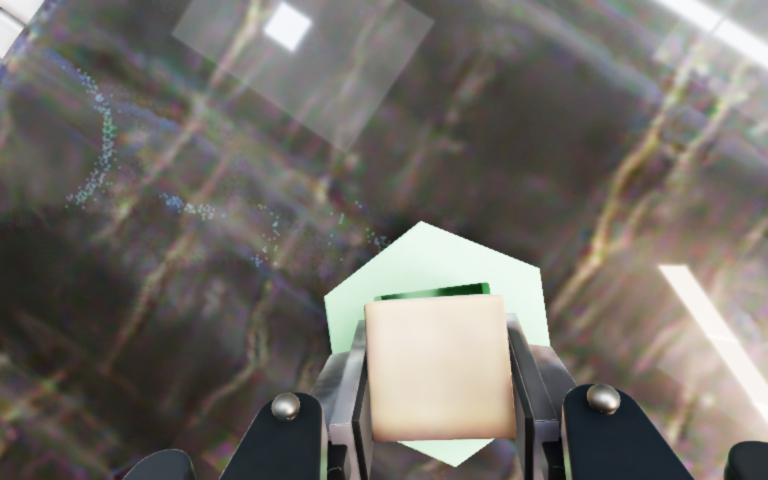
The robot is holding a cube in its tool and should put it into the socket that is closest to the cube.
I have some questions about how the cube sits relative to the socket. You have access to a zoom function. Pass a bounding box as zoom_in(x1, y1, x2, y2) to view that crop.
zoom_in(290, 250, 500, 460)
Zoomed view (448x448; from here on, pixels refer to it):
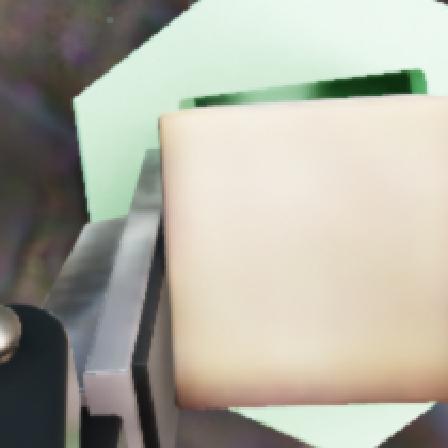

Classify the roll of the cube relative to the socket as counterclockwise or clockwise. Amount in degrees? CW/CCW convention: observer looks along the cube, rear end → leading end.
Clockwise, 4°

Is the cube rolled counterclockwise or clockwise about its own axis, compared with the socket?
Clockwise

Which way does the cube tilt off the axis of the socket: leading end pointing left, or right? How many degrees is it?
Right, 2°

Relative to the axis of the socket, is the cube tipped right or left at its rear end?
Left

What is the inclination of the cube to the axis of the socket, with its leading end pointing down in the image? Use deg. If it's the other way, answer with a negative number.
+8

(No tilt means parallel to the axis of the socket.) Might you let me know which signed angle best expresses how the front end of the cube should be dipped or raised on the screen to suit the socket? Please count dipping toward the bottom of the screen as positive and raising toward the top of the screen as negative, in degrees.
-8°

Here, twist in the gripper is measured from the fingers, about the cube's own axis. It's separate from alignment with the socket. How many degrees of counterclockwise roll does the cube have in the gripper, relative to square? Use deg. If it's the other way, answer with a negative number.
0
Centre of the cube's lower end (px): (315, 210)
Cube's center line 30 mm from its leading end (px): (315, 247)
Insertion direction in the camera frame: [0.09, -0.03, 1.00]
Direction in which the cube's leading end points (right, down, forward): [0.12, 0.11, 0.99]

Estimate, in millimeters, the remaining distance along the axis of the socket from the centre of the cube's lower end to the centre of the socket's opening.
Unclear from nearly end-on: about 0 to 5 mm. A look from the side would help.
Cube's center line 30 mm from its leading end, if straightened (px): (323, 287)
